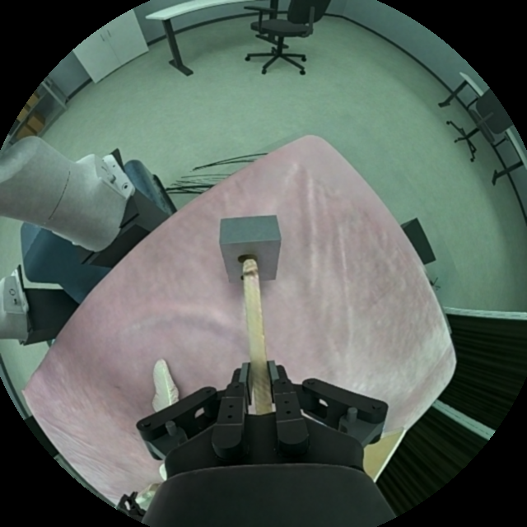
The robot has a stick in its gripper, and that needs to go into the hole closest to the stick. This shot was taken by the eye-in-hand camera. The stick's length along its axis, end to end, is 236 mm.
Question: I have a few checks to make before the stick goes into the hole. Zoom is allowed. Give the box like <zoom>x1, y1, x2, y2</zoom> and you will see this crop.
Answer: <zoom>200, 230, 300, 330</zoom>
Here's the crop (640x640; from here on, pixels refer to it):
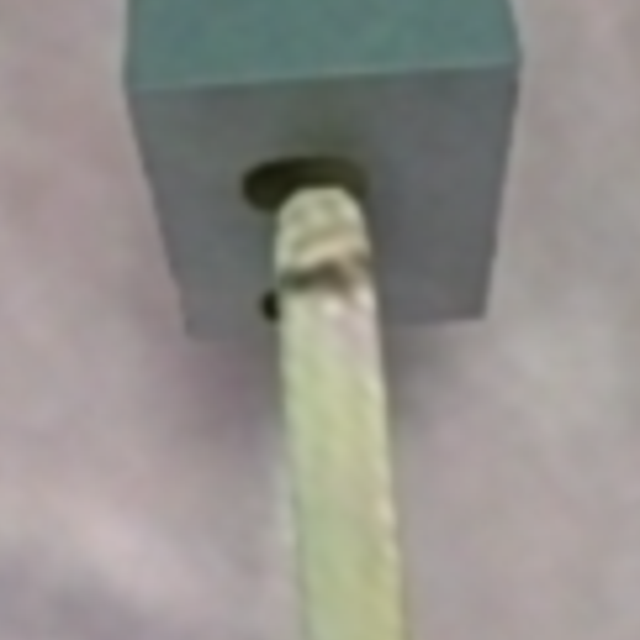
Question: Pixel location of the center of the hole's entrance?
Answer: [303, 185]
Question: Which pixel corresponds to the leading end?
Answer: [318, 196]
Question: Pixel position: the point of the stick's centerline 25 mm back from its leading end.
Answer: [330, 348]
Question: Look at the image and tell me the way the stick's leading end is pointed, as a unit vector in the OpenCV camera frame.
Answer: [-0.10, -0.92, 0.38]
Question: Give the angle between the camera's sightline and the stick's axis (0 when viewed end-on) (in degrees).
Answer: 66
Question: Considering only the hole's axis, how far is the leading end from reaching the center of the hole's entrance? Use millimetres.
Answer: 3 mm
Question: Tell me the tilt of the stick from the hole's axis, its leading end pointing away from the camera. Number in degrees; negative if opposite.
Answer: -11
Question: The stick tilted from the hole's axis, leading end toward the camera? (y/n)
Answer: yes
